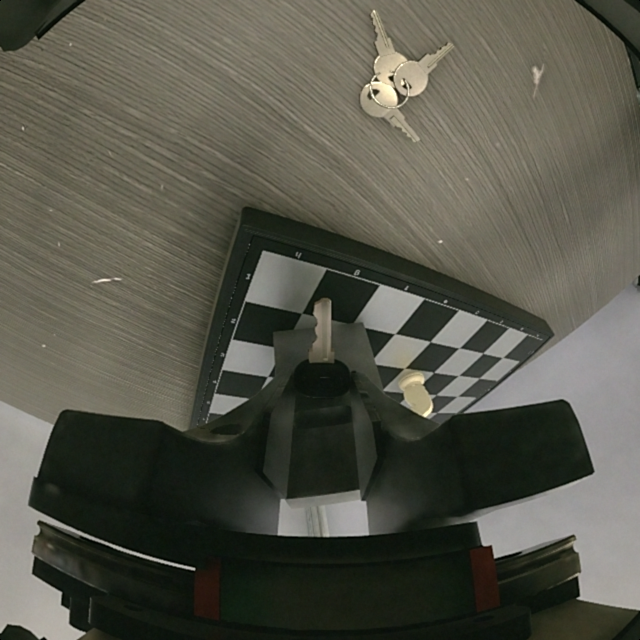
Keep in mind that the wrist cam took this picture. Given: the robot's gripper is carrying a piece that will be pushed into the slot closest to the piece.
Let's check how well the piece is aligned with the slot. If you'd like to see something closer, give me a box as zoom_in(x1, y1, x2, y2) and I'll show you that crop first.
zoom_in(230, 290, 410, 470)
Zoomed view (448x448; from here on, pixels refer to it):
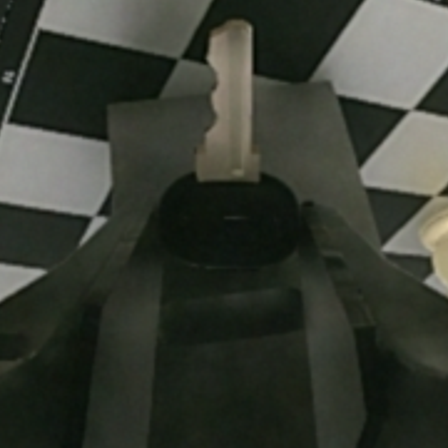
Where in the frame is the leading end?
x=230, y=261
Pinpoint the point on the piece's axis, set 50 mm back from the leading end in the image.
x=226, y=91
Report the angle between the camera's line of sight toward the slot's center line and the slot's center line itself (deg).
25°
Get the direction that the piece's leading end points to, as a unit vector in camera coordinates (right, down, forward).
[0.02, 0.71, 0.71]
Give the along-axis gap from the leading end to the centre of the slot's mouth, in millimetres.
9.4 mm
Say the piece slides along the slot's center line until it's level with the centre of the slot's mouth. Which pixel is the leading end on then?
x=230, y=283
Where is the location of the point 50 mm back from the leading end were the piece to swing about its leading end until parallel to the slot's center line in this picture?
x=226, y=98
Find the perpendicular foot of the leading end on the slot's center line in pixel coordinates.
x=232, y=296
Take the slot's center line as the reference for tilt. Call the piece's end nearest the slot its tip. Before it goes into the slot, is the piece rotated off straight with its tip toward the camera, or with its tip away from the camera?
It's rotated with its tip toward the camera.
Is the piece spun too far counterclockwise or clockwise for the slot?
Clockwise
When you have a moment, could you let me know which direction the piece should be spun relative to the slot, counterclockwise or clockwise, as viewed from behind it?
Counterclockwise
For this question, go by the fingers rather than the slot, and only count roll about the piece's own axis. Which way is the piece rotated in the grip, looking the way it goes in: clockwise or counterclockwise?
clockwise
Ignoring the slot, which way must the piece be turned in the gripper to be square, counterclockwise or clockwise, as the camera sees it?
It must be turned counterclockwise in the gripper.
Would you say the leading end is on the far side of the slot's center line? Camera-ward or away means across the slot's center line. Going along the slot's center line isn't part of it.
yes
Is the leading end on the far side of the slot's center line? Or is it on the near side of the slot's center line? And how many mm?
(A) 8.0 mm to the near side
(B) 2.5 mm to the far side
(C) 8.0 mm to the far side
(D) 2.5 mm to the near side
C
